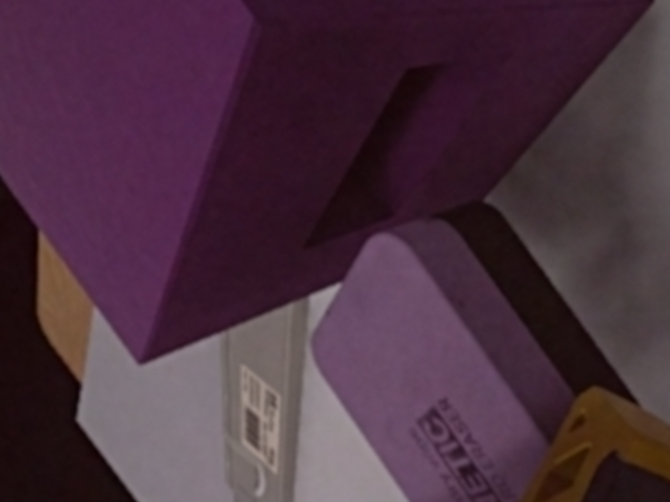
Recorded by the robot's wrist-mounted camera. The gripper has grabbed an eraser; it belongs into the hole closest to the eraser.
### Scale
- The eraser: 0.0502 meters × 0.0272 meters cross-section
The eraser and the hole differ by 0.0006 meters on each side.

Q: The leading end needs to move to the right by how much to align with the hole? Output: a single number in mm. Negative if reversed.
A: 16

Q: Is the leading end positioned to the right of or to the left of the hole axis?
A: Left

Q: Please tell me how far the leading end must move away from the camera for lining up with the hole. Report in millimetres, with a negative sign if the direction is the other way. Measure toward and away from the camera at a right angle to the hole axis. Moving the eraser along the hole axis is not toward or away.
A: -11

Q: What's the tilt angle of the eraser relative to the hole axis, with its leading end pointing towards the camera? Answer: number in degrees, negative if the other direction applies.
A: -4

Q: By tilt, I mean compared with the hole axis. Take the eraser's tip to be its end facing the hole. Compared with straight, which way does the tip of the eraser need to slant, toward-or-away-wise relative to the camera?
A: Toward the camera

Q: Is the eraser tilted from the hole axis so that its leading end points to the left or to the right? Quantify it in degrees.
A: 0 degrees

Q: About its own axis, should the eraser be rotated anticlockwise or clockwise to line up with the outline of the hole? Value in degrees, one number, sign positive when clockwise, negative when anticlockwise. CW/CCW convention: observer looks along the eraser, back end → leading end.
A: 1
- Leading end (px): x=383, y=267
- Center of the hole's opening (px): x=399, y=159
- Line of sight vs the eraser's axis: 72 degrees
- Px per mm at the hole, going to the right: 5.0
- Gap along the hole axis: 12 mm
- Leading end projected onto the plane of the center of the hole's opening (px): x=349, y=220
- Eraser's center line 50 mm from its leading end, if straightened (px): x=518, y=453
